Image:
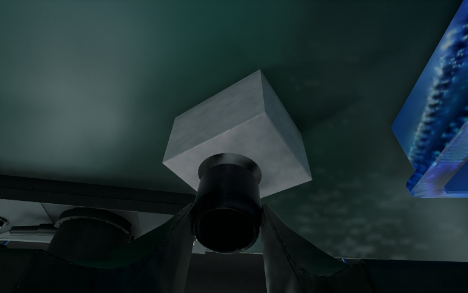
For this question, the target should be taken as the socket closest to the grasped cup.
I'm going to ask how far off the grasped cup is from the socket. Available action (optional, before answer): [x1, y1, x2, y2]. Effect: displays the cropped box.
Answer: [160, 140, 310, 290]
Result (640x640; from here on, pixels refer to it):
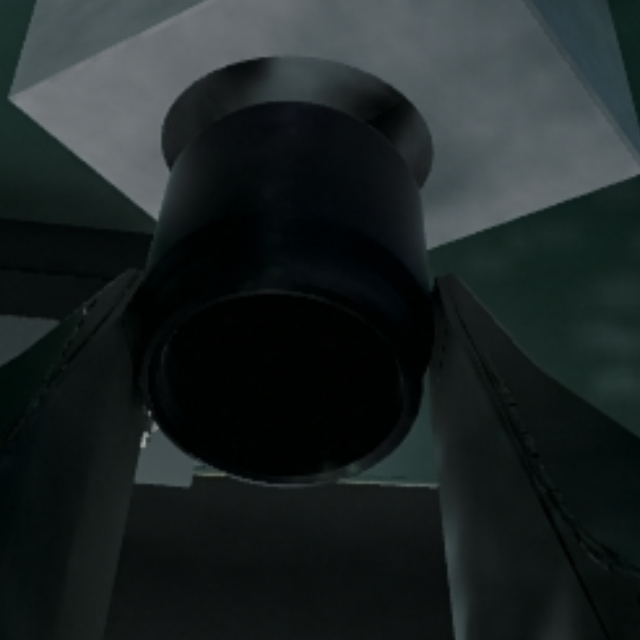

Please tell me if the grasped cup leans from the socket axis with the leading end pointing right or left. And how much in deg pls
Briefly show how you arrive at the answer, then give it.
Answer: Leading end at (294, 207)
30 mm back along its center line: (285, 356)
If it were straight, that would be at (287, 397)
The difference has a component of 3.1 px left
At about 8.0 px/mm, that's 3.1 / 8.0 = 0.4 mm
Its tail end leans asin(0.4 / 30) = 1° that way, so its leading end points right
Answer: right, 1°

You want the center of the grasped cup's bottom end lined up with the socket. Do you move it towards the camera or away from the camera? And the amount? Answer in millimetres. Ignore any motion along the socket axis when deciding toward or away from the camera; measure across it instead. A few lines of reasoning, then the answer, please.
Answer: Leading end at (294, 207), socket at (297, 153)
Gap along the axis ≈ 5.4 mm
Pushed straight in, it lands at (295, 178)
Its miss has a component of 25.1 px away from the camera
Scale that way ≈ 4.32 px/mm
Offset = 25.1 / 4.32 = 5.8 mm
Answer: towards, 5.8 mm

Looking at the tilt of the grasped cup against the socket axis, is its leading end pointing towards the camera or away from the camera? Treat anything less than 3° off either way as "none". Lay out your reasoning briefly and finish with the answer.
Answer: If it were straight, the grasped cup would be seen about 53° from end-on
It's seen about 37° from end-on
Its tail end leans 53 - 37 = 16° towards the camera, so its leading end points away from the camera
Answer: away
